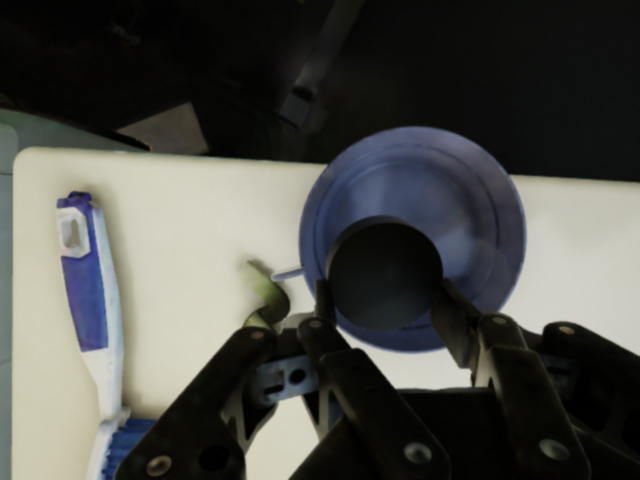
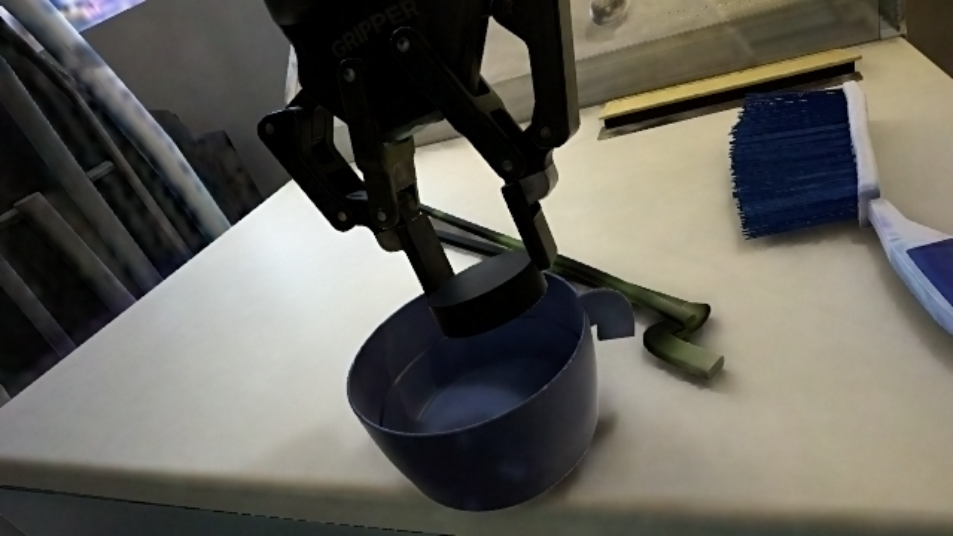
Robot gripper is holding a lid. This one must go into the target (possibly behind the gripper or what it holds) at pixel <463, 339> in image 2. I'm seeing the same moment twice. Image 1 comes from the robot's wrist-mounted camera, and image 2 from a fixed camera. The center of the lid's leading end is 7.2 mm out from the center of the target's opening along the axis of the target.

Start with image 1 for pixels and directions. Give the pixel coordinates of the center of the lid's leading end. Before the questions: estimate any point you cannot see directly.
(379, 267)
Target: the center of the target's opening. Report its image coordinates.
(409, 243)
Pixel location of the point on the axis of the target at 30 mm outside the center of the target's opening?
(417, 251)
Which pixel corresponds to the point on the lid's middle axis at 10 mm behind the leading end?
(383, 275)
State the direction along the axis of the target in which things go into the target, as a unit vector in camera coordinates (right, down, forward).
[0.12, -0.09, 0.99]
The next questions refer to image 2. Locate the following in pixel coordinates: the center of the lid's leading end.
(494, 307)
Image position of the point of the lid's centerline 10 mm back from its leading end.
(484, 286)
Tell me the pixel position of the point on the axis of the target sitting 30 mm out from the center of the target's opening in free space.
(438, 281)
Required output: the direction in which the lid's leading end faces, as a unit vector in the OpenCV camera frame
[0.42, 0.87, 0.24]
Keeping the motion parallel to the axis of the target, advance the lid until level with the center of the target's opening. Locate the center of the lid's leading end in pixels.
(499, 320)
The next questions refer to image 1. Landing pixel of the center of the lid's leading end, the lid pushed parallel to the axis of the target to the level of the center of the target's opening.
(378, 264)
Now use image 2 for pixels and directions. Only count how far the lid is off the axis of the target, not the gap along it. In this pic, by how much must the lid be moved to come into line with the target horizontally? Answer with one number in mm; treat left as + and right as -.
+17.2 mm
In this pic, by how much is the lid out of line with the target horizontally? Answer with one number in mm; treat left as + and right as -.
-17.2 mm
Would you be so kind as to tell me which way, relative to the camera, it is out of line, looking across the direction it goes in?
Away from the camera
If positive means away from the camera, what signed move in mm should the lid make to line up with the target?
-3.1 mm
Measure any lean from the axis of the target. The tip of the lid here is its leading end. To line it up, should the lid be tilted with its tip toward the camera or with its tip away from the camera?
Tilt it 14.0° with its tip away from the camera.
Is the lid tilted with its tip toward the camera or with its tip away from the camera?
It's tilted 14.0° with its tip toward the camera.
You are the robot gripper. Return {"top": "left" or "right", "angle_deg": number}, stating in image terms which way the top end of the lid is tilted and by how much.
{"top": "left", "angle_deg": 3.9}
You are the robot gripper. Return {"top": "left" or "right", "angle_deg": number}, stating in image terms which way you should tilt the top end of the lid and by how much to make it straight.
{"top": "right", "angle_deg": 3.9}
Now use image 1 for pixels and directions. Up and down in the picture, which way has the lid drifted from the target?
Down
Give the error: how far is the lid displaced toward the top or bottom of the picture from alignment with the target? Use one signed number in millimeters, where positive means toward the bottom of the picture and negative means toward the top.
+10.4 mm
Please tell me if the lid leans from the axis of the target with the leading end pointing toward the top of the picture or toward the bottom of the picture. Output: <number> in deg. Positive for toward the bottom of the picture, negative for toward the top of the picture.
-10.7
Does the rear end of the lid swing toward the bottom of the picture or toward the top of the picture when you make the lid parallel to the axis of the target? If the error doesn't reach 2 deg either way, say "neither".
Up
